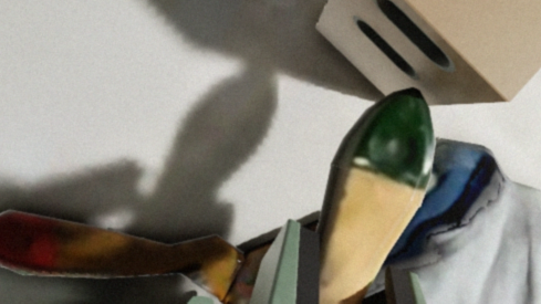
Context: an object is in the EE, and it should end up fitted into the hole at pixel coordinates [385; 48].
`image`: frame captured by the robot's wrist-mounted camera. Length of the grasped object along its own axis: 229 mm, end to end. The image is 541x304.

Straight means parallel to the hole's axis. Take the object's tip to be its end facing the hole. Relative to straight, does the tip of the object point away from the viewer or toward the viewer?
away
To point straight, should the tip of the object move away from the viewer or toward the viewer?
toward
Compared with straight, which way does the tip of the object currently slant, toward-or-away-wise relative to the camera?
Away from the camera
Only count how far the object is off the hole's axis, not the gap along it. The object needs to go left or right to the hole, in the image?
Left
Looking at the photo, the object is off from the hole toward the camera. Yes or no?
No
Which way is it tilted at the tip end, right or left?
left
